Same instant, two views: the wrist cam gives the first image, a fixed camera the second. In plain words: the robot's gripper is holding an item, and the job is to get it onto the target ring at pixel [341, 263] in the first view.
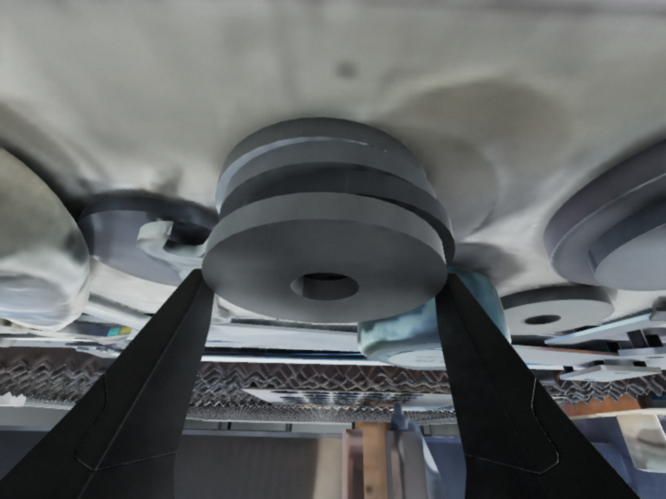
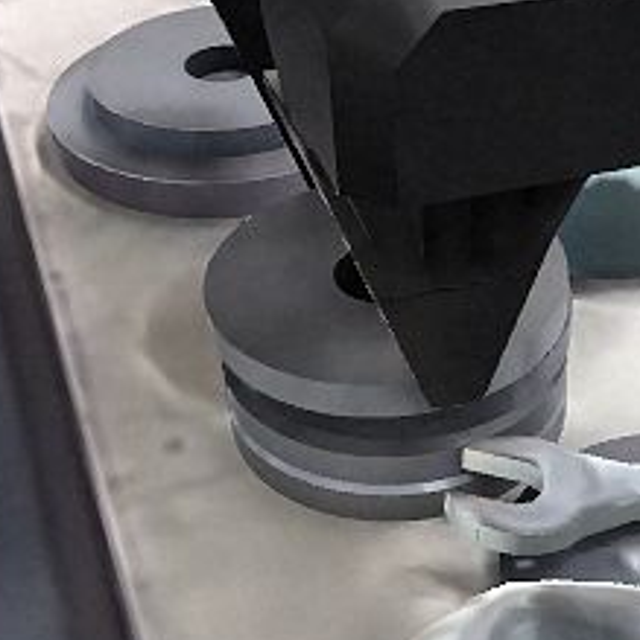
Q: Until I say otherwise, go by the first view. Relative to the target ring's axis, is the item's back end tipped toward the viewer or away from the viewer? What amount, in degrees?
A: 1° toward

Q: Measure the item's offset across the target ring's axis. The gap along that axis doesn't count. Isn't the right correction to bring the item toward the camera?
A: No

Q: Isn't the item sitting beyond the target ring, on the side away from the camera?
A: No

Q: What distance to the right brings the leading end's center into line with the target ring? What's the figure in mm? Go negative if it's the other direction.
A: 5.2

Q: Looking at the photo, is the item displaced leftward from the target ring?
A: Yes
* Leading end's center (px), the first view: (325, 266)
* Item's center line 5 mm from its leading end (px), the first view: (325, 280)
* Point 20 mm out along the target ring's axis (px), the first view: (340, 320)
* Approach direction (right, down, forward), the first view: [0.02, -0.87, 0.50]
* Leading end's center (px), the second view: (389, 302)
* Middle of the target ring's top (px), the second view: (398, 298)
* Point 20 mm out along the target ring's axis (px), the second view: (391, 214)
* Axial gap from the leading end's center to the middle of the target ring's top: 3.2 mm
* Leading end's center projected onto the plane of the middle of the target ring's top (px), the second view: (390, 315)
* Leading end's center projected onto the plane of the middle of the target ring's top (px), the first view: (326, 258)

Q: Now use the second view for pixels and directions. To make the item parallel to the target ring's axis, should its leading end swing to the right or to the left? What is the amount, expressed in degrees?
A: 1° left

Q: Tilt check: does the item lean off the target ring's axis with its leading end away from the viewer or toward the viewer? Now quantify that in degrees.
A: 0°
